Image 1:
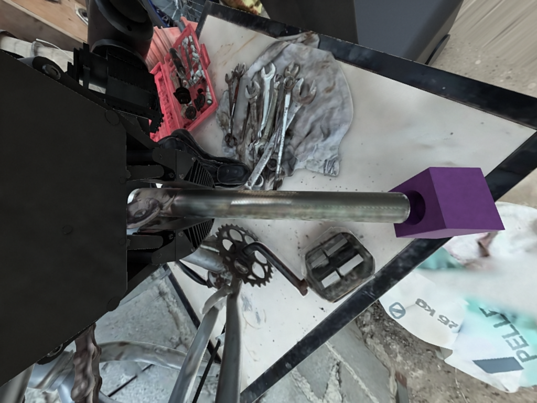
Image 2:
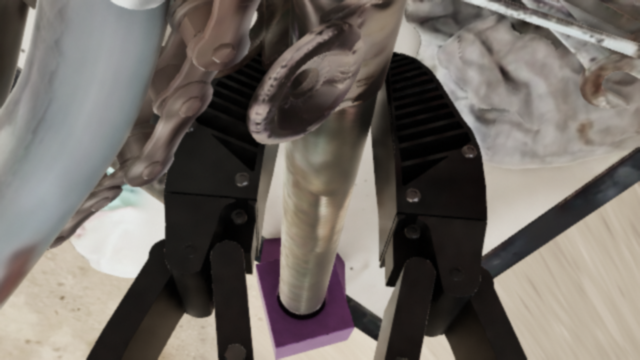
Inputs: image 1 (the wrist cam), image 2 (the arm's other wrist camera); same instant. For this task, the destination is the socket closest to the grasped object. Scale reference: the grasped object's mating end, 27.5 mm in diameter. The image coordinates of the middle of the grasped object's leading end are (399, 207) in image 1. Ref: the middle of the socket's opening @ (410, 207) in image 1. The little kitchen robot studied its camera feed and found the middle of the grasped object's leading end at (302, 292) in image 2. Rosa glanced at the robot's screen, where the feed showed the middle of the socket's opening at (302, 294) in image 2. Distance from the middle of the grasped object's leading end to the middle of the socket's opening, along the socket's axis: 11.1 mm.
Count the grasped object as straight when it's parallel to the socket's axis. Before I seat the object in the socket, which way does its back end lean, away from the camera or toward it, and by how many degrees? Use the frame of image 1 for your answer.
Away from the camera, by 2 degrees.

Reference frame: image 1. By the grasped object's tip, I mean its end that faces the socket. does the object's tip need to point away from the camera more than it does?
yes

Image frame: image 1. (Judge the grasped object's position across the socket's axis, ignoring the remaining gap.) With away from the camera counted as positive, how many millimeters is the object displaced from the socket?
-1.8 mm
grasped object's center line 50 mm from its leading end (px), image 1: (341, 206)
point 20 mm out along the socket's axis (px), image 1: (387, 207)
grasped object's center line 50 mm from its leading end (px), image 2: (306, 261)
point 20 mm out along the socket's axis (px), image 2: (303, 284)
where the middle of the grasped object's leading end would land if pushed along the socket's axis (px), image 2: (301, 297)
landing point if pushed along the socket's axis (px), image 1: (411, 208)

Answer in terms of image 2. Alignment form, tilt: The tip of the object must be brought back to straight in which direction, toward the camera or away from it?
The tip must be brought back 2° away from the camera.
